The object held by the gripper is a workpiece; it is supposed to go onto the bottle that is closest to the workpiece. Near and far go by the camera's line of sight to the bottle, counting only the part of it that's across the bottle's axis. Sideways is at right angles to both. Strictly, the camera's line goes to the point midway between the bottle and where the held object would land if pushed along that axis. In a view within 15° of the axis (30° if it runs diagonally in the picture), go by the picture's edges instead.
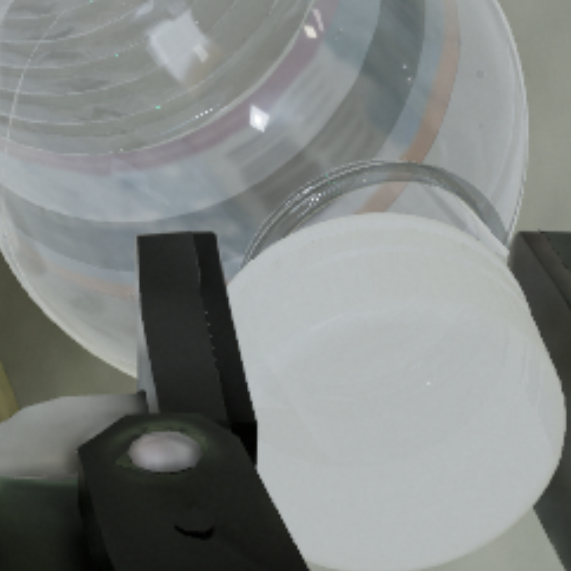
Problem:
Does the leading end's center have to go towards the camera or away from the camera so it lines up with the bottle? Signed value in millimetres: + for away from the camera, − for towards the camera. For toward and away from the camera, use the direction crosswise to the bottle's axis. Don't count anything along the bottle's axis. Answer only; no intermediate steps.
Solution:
9

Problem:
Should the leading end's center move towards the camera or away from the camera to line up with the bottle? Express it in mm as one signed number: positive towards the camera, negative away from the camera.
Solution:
-9

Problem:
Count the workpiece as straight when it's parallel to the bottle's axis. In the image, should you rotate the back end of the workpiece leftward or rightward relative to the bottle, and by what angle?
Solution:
Rightward, 11°

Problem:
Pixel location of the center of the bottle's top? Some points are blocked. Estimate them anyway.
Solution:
(379, 297)

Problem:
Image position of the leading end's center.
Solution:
(364, 353)

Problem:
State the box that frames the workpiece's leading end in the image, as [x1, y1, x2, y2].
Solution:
[199, 212, 530, 484]

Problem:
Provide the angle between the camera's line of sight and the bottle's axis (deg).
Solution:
41

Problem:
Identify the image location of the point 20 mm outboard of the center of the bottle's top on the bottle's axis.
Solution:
(476, 423)

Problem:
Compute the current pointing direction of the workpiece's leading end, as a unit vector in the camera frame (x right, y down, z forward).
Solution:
[-0.02, -0.41, 0.91]

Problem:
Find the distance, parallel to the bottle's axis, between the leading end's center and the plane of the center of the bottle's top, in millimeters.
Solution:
15 mm

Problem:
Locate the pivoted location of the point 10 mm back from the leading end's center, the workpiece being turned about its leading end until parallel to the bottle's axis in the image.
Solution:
(414, 423)

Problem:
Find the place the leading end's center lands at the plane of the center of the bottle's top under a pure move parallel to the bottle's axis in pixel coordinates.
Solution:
(297, 258)
